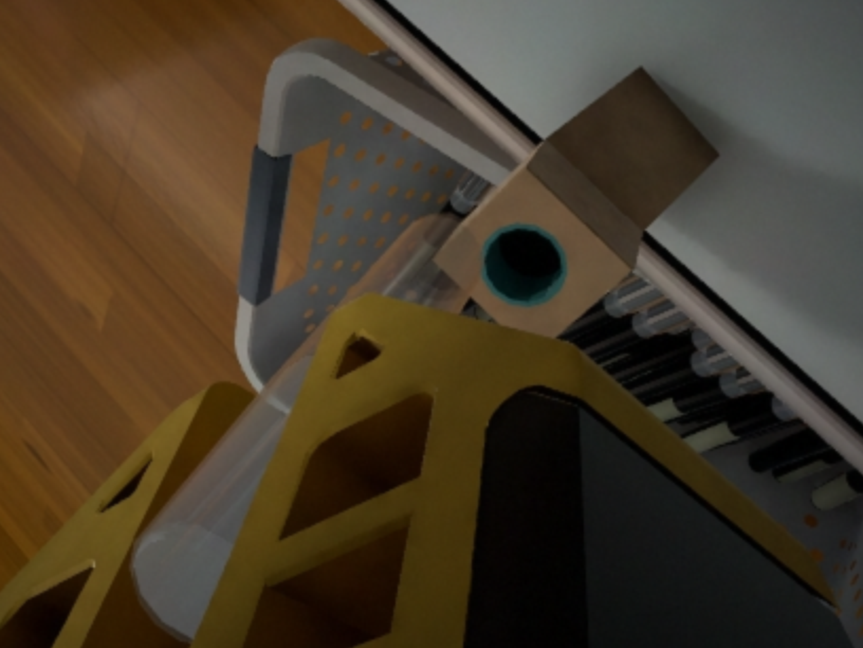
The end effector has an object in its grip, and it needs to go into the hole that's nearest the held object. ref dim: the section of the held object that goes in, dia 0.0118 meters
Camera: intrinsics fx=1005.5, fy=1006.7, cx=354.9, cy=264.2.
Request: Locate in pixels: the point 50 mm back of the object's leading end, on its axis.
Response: [310, 431]

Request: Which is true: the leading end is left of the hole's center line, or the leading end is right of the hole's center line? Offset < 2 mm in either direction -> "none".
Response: Left

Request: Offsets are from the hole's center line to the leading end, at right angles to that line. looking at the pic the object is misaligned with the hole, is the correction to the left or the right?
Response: to the right

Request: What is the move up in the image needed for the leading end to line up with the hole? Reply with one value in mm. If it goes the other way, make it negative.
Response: -12

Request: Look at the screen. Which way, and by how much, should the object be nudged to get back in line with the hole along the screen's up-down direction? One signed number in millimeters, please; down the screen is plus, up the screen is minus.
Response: +12 mm

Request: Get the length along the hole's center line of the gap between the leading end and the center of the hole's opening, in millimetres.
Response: 32 mm

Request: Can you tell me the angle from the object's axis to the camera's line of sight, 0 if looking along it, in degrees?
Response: 23.3°

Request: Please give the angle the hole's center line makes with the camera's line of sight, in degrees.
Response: 21.7°

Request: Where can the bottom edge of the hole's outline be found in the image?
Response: [520, 301]

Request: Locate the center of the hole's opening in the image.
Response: [522, 265]

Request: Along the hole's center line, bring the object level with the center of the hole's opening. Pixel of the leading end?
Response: [492, 188]

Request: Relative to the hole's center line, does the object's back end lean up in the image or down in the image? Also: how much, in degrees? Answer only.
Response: Down, 0.1°

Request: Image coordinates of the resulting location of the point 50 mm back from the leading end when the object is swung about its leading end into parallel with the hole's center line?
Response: [307, 430]

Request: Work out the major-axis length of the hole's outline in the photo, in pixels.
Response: 78 px

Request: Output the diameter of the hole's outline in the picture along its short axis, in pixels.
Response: 71 px

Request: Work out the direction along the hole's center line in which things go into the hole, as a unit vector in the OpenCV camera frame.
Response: [0.32, -0.33, 0.89]

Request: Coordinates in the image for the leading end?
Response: [444, 251]

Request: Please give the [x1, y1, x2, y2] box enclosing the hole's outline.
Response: [485, 229, 561, 301]
